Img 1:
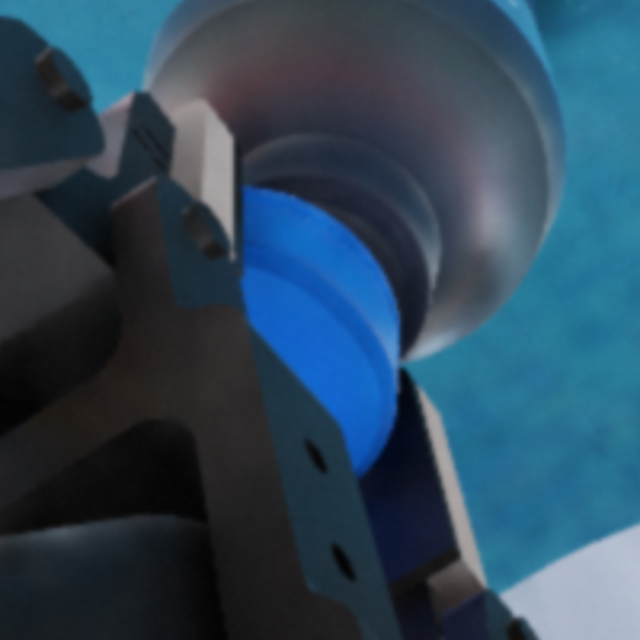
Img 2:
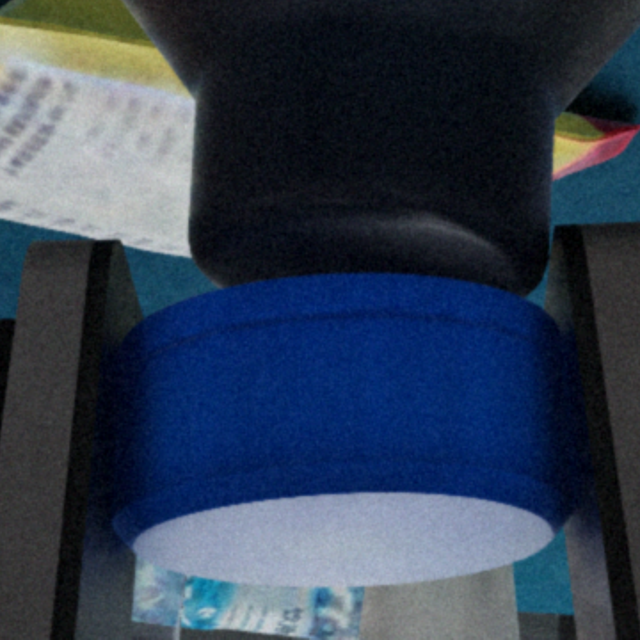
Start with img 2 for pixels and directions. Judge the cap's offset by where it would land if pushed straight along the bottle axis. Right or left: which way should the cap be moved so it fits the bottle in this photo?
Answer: right
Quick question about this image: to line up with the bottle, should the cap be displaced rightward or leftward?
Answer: It should be displaced rightward.
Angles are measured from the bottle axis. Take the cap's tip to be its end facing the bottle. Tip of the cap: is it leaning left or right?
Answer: Left.
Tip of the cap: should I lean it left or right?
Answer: Right.
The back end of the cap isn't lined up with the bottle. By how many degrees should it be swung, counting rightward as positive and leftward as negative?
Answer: -5°
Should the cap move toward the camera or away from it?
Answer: toward
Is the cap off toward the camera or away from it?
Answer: away
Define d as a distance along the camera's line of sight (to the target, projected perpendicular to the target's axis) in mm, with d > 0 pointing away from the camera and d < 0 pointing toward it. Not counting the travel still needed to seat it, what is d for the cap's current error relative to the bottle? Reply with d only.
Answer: 6
